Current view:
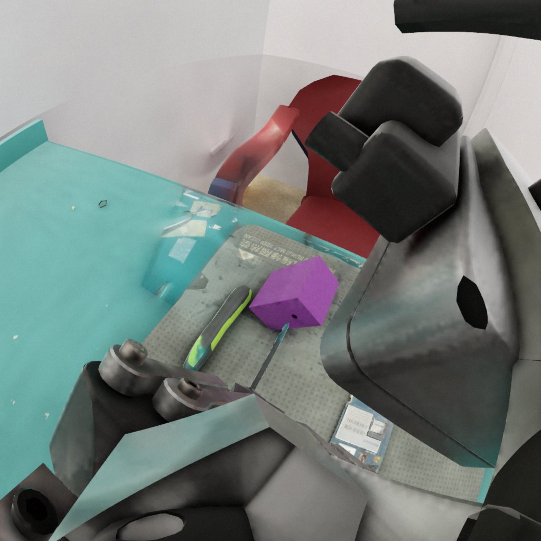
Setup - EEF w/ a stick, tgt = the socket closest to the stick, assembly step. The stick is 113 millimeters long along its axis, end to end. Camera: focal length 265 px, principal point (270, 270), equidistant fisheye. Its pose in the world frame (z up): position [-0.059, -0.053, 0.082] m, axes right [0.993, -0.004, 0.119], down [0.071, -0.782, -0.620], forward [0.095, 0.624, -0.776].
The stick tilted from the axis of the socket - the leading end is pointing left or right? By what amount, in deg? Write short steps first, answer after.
Leading end at (287, 323)
50 mm back along its center line: (258, 376)
If it were straight, that would be at (256, 380)
The difference has a component of 0.4 px right
At about 1.55 px/mm, that's 0.4 / 1.55 = 0.3 mm
Its back end leans asin(0.3 / 50) = 0° that way
Answer: 0 degrees
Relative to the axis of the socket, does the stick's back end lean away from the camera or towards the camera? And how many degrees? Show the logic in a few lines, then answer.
If it were straight, the stick would be seen about 61° from end-on
It's seen about 51° from end-on
Its back end leans 61 - 51 = 10° towards the camera, so its leading end points away from the camera
Answer: towards, 10 degrees
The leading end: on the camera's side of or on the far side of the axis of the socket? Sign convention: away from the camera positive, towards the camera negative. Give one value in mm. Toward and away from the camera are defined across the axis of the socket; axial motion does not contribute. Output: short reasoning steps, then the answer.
Leading end at (287, 323), socket at (294, 316)
Gap along the axis ≈ 6.5 mm
Pushed straight in, it lands at (291, 316)
Its miss has a component of 1.4 px away from the camera
Scale that way ≈ 0.68 px/mm
Offset = 1.4 / 0.68 = 2.1 mm
Answer: +2.1
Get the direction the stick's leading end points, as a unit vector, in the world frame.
[0.43, 0.89, -0.17]
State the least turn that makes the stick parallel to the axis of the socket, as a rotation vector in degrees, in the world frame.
[9, -5, -1]
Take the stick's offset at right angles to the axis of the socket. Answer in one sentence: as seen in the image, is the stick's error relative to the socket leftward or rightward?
Its error is leftward.
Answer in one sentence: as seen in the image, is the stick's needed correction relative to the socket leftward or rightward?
Its needed correction is rightward.
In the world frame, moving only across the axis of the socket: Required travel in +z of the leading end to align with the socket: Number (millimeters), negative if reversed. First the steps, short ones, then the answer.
Move right ≈ 1.9 mm, along [0.89, -0.45, -0.05]
Move away from the camera ≈ -2.1 mm, along [-0.05, 0.02, -1.00]
z: 1.9 × -0.05 + -2.1 × -1.0 = 2.0 mm
Answer: +2.0
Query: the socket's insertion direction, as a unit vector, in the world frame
[0.45, 0.89, 0.00]
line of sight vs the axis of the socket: 59 degrees
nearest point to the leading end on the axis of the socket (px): (290, 323)
